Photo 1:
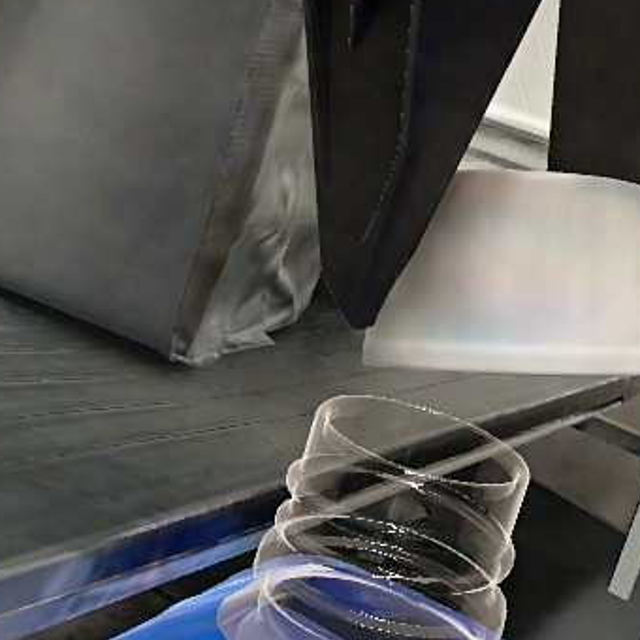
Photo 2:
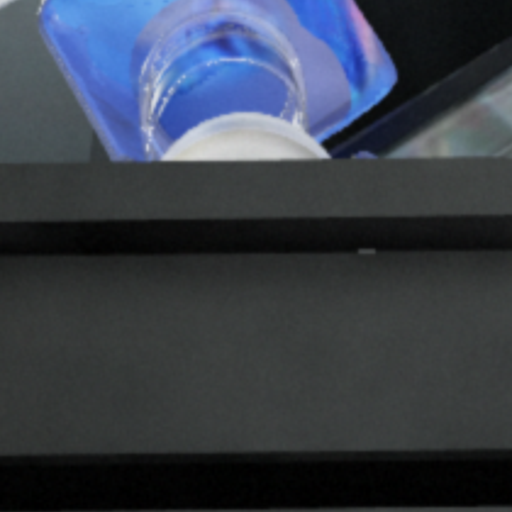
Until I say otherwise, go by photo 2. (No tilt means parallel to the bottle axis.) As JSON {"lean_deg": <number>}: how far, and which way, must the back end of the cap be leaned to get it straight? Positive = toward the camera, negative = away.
{"lean_deg": -19}

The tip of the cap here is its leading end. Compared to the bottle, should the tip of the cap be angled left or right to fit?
Left.

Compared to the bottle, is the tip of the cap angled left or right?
Right.

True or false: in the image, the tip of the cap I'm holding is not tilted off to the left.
True

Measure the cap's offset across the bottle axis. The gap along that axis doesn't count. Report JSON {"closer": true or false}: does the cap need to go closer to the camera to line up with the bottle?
{"closer": true}

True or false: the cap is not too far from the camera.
False

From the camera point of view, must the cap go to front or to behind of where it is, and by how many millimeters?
To front, 10 mm
